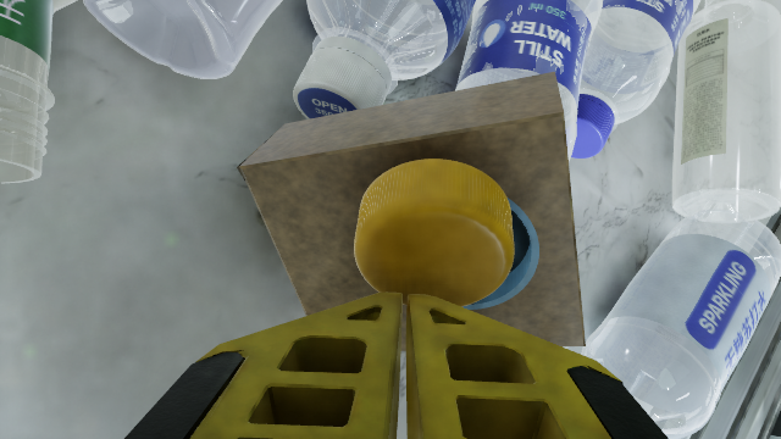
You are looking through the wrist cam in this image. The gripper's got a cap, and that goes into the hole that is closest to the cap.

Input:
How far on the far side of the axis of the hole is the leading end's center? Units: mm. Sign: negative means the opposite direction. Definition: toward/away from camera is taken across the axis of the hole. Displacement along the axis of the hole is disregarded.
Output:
-14

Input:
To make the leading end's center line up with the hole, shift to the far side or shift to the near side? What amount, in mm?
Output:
far side, 14 mm

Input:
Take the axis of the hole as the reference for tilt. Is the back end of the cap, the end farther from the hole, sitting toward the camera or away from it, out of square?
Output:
Away from it

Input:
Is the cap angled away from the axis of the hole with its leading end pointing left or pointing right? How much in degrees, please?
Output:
left, 8 degrees

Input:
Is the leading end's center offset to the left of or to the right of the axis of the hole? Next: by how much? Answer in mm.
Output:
left, 6 mm

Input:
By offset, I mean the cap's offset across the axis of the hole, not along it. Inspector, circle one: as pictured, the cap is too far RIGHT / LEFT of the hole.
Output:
Left

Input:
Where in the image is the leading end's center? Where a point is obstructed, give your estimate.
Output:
(434, 219)

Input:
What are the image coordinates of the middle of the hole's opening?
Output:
(458, 251)

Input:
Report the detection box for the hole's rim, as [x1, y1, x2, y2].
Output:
[389, 189, 531, 304]

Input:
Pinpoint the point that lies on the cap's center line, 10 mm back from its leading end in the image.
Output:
(432, 255)

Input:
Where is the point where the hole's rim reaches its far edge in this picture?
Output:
(446, 302)

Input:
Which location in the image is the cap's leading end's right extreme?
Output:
(509, 228)

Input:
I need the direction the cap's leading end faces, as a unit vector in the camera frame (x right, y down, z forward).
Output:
[0.09, -0.67, 0.74]

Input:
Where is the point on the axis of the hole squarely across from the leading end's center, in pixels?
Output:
(453, 278)

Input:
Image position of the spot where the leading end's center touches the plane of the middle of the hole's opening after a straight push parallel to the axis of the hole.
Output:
(440, 195)
